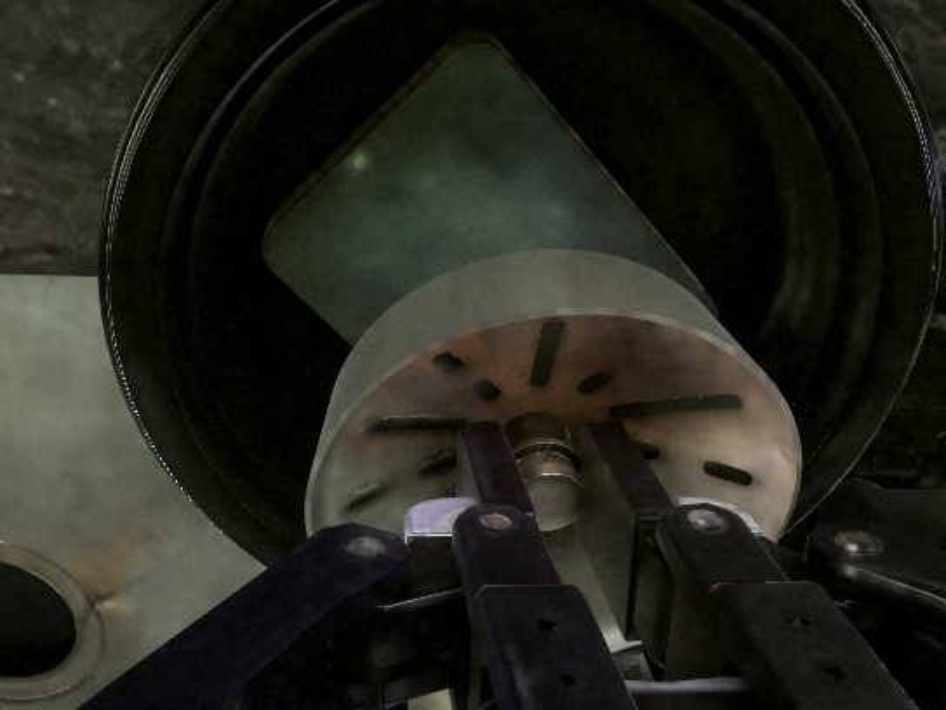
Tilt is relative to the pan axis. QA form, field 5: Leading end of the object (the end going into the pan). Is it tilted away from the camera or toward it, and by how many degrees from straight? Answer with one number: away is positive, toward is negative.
-9°

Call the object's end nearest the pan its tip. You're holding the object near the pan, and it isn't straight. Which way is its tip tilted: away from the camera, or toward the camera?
toward

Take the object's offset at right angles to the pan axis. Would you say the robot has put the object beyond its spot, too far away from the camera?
Yes

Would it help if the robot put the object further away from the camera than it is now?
No
